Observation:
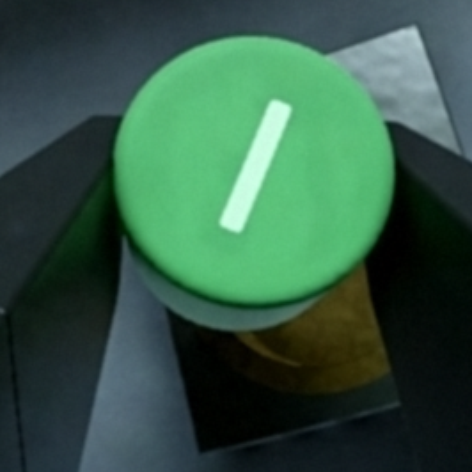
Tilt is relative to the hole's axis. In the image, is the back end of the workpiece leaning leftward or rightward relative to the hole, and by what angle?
Rightward, 16°
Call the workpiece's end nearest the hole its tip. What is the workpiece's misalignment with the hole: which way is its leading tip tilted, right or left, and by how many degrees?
Left, 16 degrees
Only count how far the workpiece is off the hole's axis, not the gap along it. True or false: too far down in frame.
False
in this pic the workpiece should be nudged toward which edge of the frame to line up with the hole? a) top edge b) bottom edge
b
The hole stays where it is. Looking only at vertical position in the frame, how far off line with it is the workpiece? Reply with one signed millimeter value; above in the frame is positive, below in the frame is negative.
+1.9 mm
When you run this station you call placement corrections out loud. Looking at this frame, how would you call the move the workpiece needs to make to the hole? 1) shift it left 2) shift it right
2
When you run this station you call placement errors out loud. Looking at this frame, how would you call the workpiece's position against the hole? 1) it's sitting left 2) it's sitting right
1
